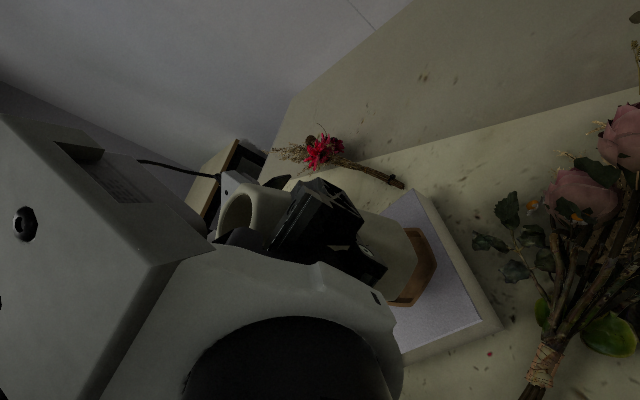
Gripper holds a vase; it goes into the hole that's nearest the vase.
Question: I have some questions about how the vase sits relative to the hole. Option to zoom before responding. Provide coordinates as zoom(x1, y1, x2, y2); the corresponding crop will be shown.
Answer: zoom(130, 20, 510, 400)
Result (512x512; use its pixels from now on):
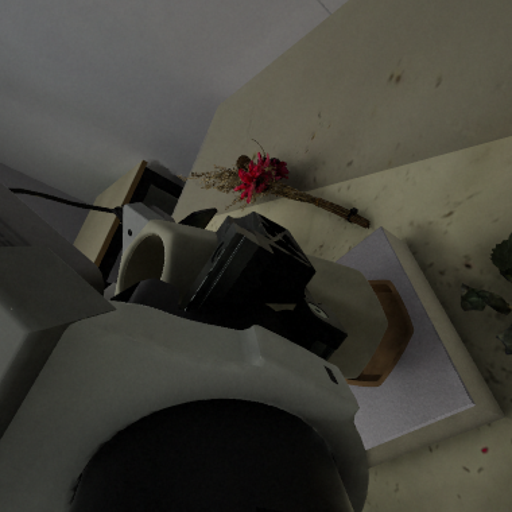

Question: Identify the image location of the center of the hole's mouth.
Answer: (359, 330)

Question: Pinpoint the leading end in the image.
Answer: (333, 321)

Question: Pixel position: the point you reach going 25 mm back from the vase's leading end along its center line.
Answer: (312, 316)

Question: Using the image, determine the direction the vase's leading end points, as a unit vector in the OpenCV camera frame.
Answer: [0.67, 0.29, 0.68]

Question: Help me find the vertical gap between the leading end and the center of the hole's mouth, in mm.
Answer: 36

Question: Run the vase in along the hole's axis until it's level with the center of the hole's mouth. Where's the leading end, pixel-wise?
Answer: (367, 337)

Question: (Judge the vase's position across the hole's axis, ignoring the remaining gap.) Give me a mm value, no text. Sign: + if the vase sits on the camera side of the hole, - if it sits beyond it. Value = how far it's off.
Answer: 9

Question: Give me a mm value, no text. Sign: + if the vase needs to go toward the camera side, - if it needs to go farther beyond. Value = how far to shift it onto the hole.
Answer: -9

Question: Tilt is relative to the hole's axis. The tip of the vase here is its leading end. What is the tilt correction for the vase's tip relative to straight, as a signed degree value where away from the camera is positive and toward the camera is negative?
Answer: -13.3°

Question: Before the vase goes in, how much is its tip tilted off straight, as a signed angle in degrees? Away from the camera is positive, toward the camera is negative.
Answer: +13.3°

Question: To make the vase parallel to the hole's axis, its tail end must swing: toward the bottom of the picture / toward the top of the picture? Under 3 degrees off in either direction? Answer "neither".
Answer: Up

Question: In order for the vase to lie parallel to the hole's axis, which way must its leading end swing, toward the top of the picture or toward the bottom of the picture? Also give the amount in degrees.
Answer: 5.1 degrees down

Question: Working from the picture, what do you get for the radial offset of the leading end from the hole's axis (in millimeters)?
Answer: 9
